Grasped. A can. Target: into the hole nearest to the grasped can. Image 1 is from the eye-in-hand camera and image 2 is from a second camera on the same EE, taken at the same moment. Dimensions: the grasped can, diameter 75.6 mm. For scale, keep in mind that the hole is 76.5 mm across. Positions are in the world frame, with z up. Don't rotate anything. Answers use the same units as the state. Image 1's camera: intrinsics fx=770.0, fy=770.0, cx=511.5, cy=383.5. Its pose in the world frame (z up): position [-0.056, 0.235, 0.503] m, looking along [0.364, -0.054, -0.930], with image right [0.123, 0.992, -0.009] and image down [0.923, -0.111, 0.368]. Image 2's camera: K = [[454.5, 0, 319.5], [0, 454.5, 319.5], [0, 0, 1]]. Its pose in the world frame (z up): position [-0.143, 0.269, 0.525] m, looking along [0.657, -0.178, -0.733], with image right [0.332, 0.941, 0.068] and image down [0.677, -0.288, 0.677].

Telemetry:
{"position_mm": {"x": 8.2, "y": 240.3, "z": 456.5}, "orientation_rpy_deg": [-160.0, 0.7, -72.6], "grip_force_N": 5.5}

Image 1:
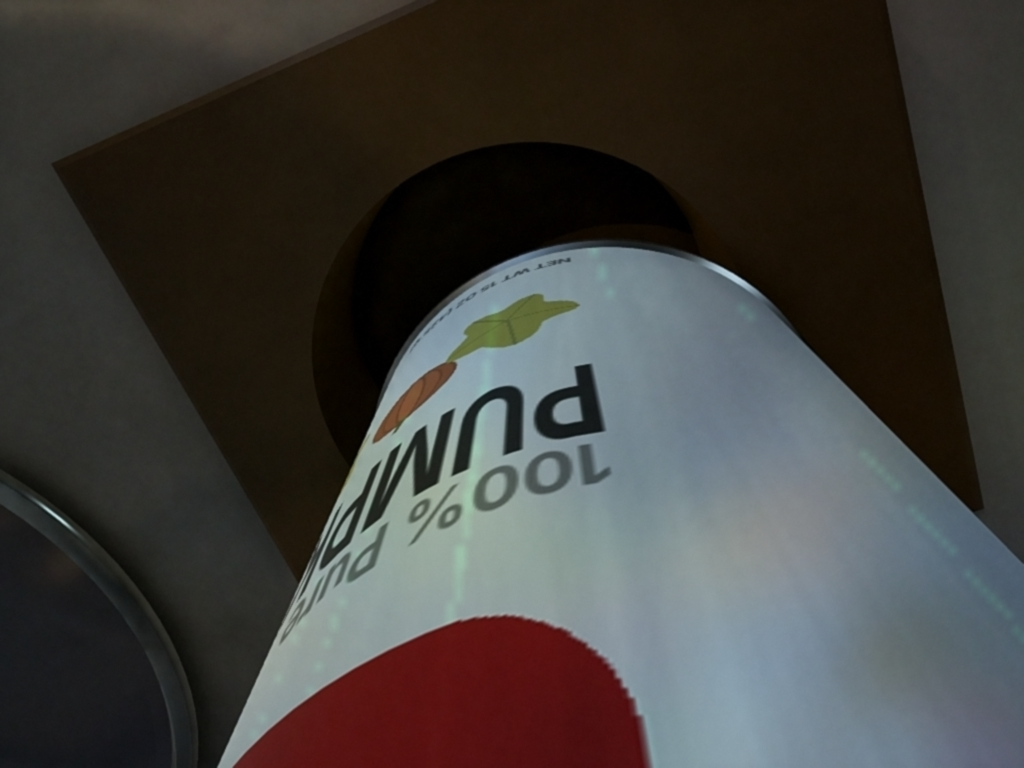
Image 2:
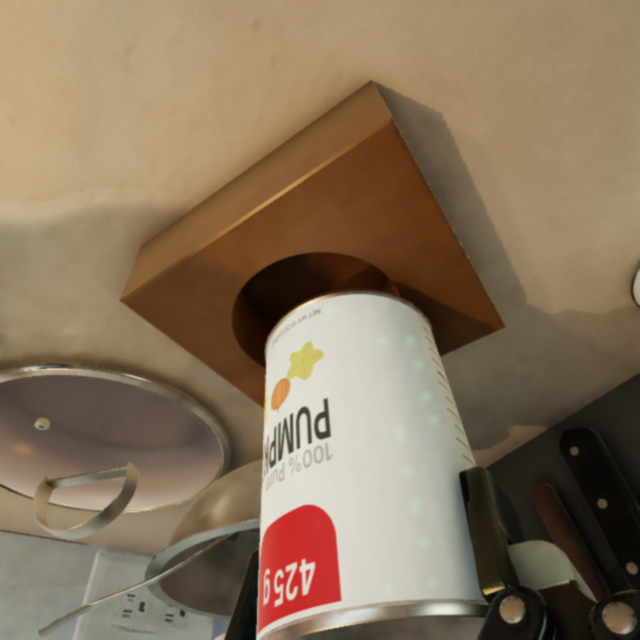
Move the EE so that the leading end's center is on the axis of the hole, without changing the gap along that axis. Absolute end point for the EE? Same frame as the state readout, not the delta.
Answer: {"x": -5.6, "y": 230.8, "z": 456.5}
